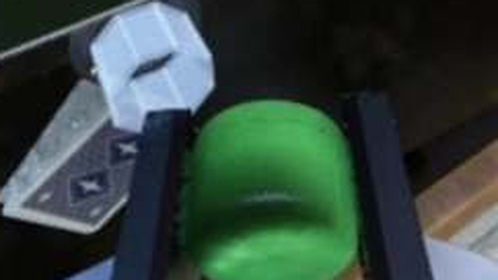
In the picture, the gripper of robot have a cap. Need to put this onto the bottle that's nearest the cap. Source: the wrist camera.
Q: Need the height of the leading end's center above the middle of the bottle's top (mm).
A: 17
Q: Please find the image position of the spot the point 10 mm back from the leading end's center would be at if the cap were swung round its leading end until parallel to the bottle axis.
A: x=299, y=201
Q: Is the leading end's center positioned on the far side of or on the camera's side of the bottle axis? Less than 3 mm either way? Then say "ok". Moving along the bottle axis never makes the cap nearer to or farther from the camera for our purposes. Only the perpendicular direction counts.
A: Far side
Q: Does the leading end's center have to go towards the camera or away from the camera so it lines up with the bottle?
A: Towards
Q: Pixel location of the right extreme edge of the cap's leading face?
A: x=344, y=136
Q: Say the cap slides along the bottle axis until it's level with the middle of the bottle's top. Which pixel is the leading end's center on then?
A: x=229, y=82
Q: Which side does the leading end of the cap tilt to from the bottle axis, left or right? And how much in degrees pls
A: 25° right
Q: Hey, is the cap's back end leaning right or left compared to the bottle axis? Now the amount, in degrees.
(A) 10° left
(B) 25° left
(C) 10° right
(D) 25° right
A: B
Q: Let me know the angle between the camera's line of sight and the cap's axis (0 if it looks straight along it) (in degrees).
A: 54
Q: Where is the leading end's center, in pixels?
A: x=270, y=151
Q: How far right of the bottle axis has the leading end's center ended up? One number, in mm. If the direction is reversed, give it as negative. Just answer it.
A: 11
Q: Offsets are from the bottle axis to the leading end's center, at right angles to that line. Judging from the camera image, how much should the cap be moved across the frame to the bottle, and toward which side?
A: 11 mm toward the left
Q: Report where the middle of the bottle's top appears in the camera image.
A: x=164, y=90
